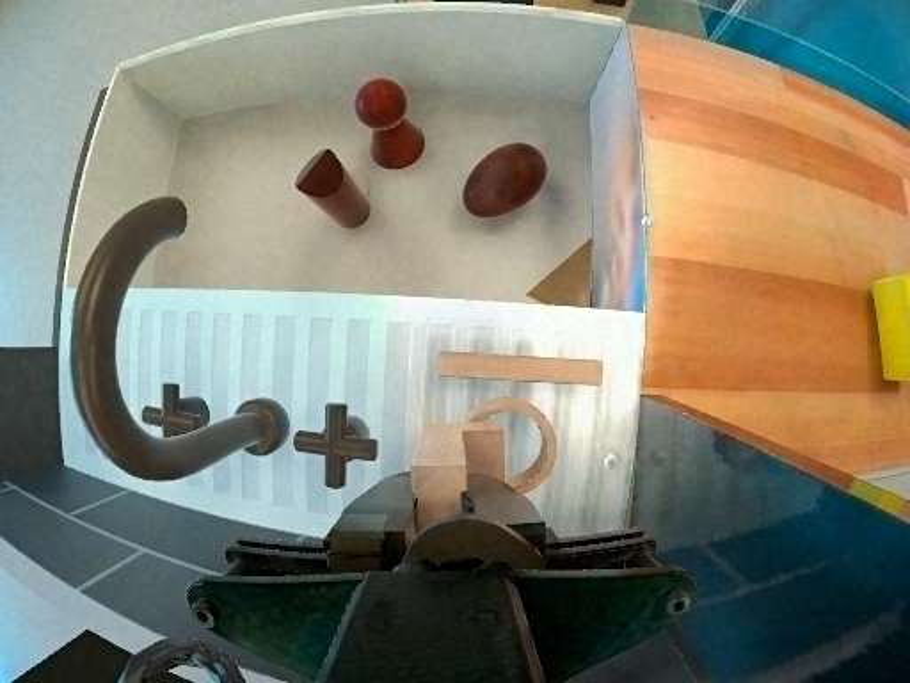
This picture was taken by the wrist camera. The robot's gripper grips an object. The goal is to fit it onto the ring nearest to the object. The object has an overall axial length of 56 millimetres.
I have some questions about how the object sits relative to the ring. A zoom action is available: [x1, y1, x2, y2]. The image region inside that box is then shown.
[280, 290, 640, 650]
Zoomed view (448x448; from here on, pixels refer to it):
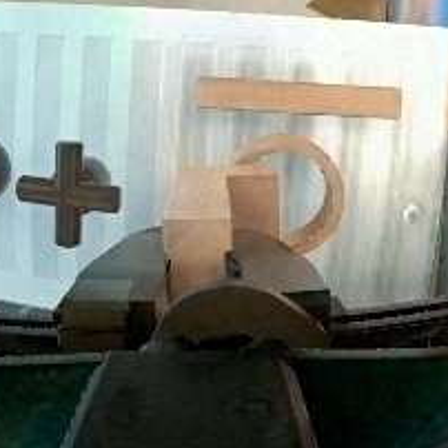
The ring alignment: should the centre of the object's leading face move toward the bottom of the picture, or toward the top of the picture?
Up
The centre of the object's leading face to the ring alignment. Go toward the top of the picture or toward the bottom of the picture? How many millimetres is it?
Up, 2.3 mm
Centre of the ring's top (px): (283, 200)
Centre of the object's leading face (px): (226, 209)
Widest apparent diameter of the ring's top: 126 px
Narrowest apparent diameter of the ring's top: 119 px
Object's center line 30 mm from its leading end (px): (230, 239)
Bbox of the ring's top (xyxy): [220, 138, 345, 259]
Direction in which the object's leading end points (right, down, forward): [-0.02, -0.01, 1.00]
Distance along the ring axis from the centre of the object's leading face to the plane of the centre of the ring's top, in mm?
Unclear when looking along the axis: about 0 to 13 mm. A side view would settle it.
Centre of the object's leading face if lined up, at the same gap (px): (283, 201)
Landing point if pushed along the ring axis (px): (226, 207)
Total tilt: 3.8°
